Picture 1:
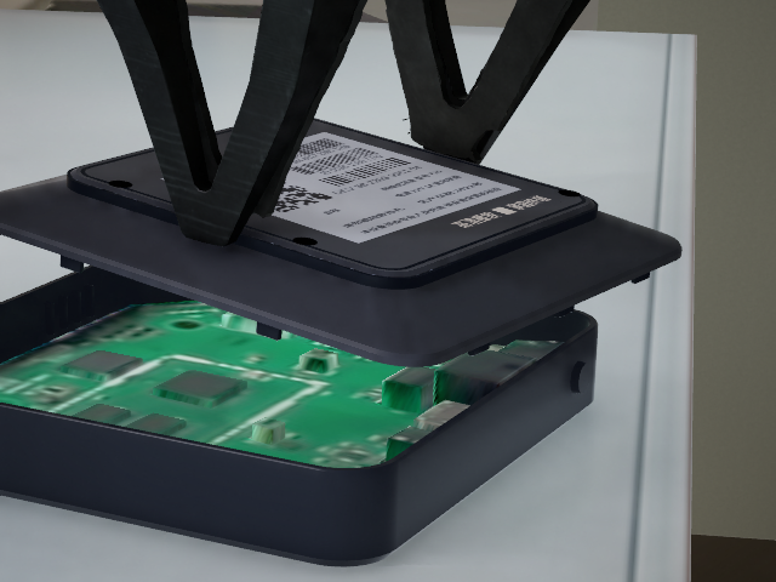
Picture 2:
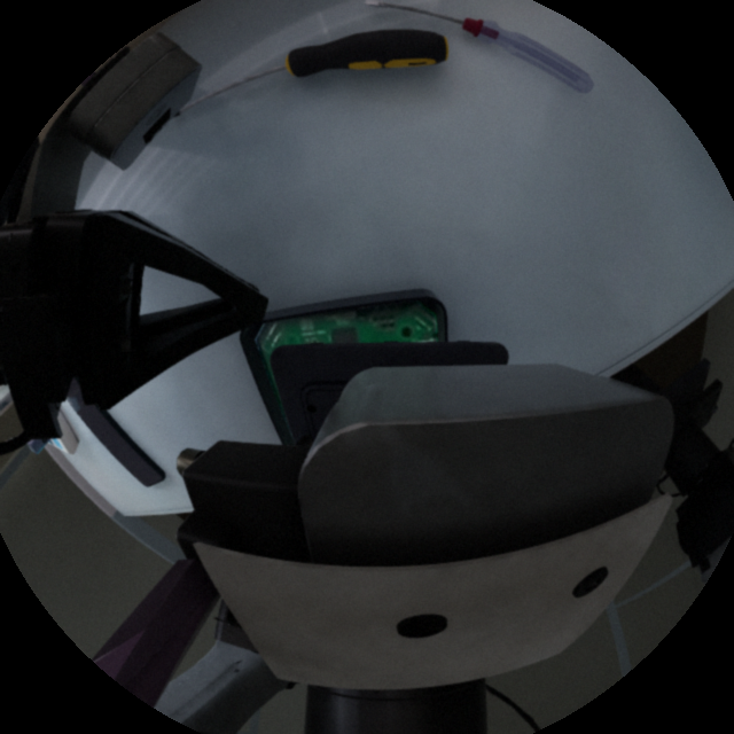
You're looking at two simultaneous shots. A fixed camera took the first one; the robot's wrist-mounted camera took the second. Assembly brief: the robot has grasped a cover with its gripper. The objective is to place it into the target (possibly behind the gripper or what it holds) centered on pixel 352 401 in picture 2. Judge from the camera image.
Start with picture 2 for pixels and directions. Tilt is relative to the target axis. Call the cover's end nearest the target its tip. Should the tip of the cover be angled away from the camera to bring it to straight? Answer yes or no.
yes
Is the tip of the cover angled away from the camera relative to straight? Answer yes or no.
no
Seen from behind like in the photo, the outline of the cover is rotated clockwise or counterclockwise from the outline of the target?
clockwise
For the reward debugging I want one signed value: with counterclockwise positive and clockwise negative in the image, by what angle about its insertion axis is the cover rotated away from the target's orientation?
-7°
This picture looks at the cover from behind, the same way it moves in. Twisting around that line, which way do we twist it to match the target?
Counterclockwise.
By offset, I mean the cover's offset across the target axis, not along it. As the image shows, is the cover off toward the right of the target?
Yes
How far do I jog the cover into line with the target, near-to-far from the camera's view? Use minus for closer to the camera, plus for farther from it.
-4.4 mm
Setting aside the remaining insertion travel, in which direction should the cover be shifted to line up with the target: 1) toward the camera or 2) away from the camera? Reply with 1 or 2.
1
